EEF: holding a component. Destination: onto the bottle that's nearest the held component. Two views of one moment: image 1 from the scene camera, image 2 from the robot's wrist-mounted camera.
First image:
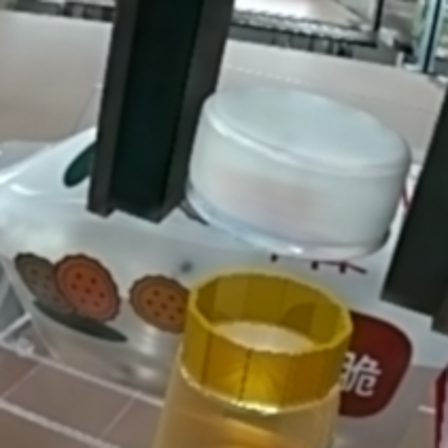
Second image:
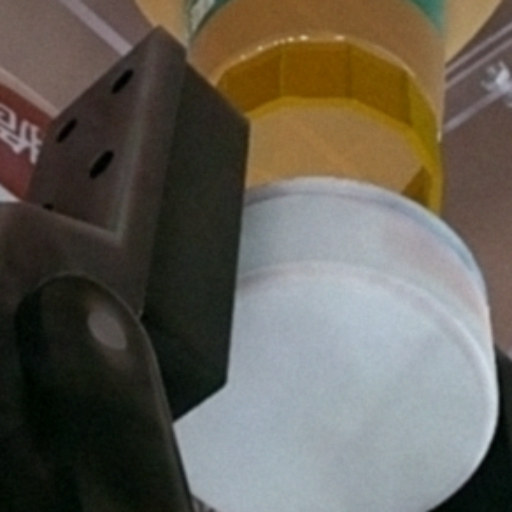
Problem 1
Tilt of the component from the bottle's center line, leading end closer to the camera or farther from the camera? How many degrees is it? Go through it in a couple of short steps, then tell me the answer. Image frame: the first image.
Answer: Leading end at (288, 206)
10 mm back along its center line: (301, 157)
If it were straight, that would be at (298, 155)
The difference has a component of 1.2 px closer to the camera
At about 1.54 px/mm, that's 1.2 / 1.54 = 0.8 mm
Its rear end leans asin(0.8 / 10) = 5° that way, so its leading end points farther from the camera
Answer: 5 degrees farther
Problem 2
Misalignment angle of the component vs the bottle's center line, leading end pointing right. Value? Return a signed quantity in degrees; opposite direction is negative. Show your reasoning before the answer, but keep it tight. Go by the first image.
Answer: Leading end at (288, 206)
10 mm back along its center line: (301, 157)
If it were straight, that would be at (298, 155)
The difference has a component of 3.6 px right
At about 5.54 px/mm, that's 3.6 / 5.54 = 0.6 mm
Its rear end leans asin(0.6 / 10) = 3° that way, so its leading end points left
Answer: -3
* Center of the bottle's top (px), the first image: (270, 308)
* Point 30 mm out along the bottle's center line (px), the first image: (297, 164)
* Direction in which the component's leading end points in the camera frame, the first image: [-0.21, 0.89, 0.39]
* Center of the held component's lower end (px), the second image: (317, 315)
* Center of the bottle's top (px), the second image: (314, 199)
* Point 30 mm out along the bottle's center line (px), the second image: (313, 368)
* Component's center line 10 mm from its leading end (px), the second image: (316, 372)
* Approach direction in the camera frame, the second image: [0.08, -0.59, 0.80]
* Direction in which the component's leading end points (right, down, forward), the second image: [0.09, -0.51, 0.85]
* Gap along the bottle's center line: 21.8 mm
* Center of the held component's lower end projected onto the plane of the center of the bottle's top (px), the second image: (318, 198)
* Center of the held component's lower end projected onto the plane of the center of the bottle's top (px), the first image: (269, 309)
